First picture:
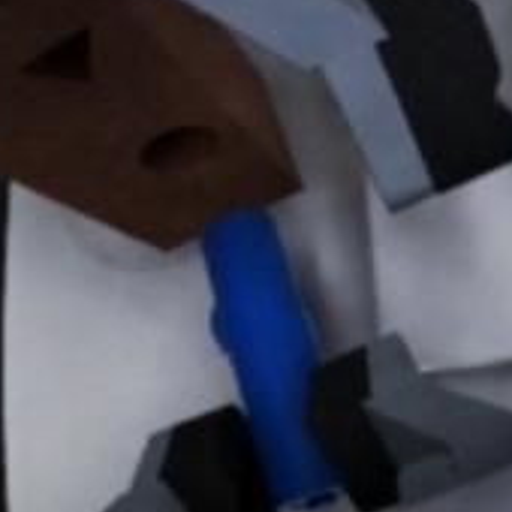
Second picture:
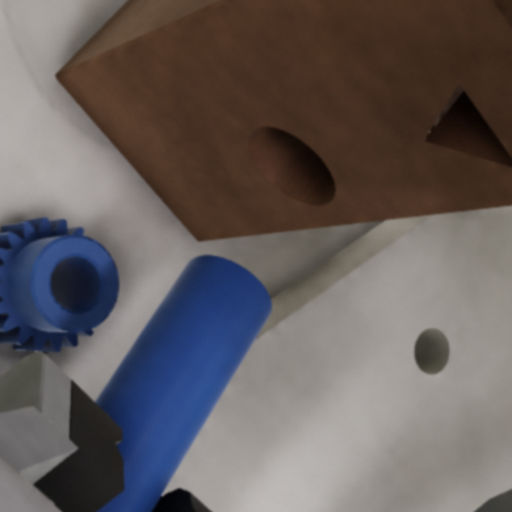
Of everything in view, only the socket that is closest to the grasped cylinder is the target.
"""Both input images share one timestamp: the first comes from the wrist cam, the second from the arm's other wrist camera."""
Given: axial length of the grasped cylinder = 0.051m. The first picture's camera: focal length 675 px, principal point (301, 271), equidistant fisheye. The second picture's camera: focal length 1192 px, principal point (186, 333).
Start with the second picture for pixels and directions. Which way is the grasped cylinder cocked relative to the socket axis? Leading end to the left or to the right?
Left

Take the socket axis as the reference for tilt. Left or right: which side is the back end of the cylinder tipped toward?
Right

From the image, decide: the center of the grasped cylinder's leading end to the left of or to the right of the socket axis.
Right

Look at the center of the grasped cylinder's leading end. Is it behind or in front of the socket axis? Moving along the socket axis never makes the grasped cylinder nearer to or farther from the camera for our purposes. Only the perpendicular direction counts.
Behind

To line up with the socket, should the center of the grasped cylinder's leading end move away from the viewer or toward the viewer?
Toward

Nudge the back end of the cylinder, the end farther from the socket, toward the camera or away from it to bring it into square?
Away from it

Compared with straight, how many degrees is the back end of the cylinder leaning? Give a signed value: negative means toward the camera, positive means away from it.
-9°

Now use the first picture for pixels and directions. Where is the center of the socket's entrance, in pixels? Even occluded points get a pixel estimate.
(180, 149)

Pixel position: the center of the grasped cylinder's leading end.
(237, 230)

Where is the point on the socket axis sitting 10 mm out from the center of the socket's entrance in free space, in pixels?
(193, 194)

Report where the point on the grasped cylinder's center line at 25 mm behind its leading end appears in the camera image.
(275, 354)

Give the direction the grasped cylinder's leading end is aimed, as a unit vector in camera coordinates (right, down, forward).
[-0.29, -0.84, 0.46]

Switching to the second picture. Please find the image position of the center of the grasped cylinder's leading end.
(230, 286)

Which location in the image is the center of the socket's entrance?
(290, 166)

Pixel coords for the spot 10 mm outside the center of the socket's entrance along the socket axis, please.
(251, 212)

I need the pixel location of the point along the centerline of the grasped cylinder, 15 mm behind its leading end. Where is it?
(181, 362)

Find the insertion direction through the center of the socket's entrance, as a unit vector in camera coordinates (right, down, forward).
[0.60, -0.73, 0.34]

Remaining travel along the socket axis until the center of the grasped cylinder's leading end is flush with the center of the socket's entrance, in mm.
19.7 mm

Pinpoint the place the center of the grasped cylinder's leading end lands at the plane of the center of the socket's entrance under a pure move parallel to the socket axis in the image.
(306, 194)

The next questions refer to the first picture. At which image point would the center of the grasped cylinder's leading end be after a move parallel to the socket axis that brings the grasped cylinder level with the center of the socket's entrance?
(208, 140)
